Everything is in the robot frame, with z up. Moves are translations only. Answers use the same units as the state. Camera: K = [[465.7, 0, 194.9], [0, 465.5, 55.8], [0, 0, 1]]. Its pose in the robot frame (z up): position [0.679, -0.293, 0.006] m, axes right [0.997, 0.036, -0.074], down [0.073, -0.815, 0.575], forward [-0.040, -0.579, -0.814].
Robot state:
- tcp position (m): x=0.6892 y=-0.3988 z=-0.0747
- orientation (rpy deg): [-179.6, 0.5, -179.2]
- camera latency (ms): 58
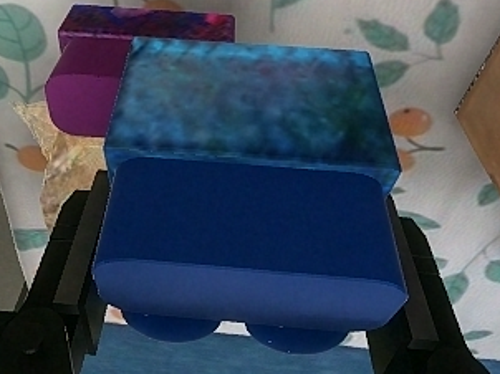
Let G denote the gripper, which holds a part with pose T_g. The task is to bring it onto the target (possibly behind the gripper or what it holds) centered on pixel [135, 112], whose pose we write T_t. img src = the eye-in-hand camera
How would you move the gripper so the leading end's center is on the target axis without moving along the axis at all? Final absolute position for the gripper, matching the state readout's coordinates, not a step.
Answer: x=0.6554 y=-0.4045 z=-0.0747

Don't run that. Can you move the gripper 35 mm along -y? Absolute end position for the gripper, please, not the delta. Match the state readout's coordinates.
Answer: x=0.6892 y=-0.4338 z=-0.0747
